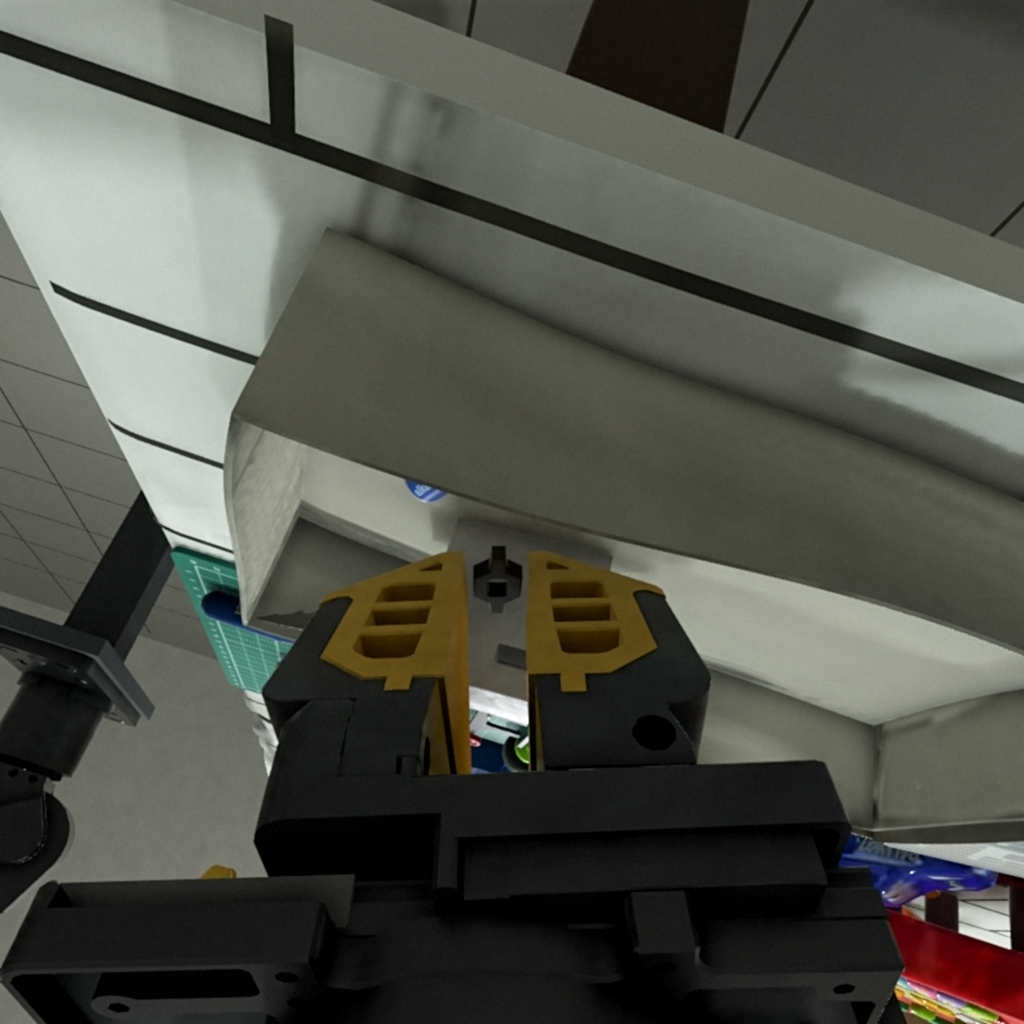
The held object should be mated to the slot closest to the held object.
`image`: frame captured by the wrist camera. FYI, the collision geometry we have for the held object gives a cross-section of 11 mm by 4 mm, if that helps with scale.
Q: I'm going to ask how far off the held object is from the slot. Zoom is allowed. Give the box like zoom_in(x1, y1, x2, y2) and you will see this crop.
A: zoom_in(400, 520, 570, 690)
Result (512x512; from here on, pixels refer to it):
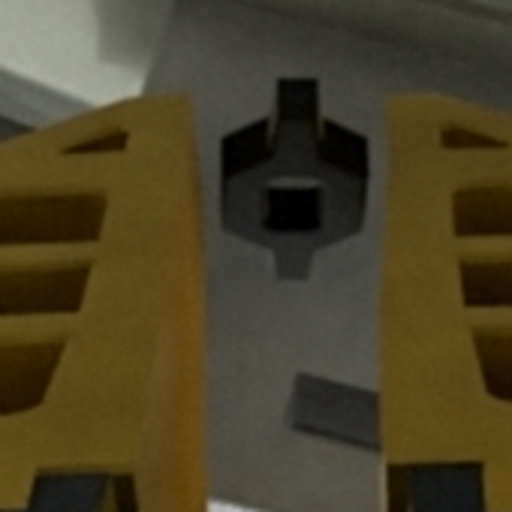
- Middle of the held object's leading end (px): (289, 261)
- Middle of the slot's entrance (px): (354, 416)
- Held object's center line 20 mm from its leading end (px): (296, 127)
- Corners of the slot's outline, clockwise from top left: (296, 370), (429, 406), (414, 462), (280, 426)
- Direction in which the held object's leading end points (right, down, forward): [-0.04, 0.59, 0.81]
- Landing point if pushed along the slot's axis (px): (282, 386)
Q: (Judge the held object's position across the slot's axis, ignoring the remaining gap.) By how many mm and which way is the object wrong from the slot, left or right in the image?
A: 6.8 mm left
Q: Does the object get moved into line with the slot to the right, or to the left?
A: right
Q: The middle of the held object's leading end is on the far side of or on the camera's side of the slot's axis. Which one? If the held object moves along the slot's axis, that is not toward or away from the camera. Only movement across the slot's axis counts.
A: Far side
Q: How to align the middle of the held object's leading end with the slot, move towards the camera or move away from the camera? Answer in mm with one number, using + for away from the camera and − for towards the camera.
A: -2.0
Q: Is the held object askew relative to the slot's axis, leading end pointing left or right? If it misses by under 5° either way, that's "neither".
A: neither
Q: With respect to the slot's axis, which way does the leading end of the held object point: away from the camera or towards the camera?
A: Towards
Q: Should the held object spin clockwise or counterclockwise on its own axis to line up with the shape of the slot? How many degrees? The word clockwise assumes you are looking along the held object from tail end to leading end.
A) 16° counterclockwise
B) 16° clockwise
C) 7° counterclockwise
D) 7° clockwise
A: B
